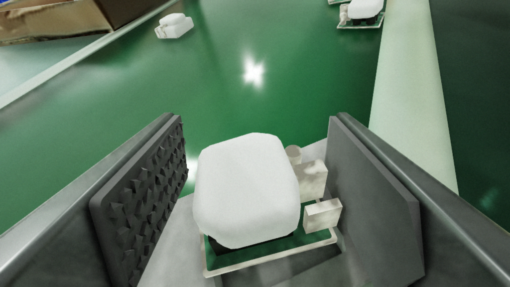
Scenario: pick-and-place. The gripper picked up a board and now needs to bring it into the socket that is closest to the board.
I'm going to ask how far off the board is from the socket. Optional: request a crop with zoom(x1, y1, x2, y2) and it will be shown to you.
zoom(60, 7, 340, 287)
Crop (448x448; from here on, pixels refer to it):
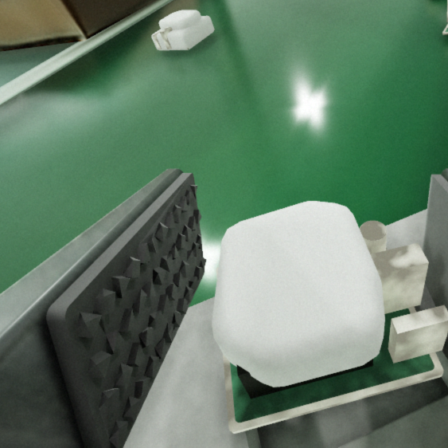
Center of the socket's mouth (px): [327, 348]
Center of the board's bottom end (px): [319, 316]
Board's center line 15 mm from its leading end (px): [314, 277]
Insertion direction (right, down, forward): [0.20, 0.71, 0.68]
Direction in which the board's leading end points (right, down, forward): [0.09, 0.68, 0.73]
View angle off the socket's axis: 30 degrees
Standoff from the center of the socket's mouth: 9 mm
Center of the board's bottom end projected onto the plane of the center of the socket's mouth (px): [326, 336]
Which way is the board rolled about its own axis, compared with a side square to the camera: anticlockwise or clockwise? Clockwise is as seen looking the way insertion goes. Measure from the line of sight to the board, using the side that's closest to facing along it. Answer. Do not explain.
Anticlockwise
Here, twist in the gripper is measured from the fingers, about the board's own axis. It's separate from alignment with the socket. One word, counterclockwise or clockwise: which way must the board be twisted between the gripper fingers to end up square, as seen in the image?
clockwise
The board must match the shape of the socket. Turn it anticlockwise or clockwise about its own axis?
Anticlockwise
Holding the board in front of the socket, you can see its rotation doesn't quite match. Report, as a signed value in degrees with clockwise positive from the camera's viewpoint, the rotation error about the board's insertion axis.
+7 degrees
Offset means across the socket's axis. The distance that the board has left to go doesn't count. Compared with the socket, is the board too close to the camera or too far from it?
Too far
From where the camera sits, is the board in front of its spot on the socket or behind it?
behind
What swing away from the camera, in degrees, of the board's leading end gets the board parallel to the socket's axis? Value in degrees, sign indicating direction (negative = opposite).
-5
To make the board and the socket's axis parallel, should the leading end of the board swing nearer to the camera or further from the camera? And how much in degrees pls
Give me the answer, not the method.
Nearer, 5 degrees
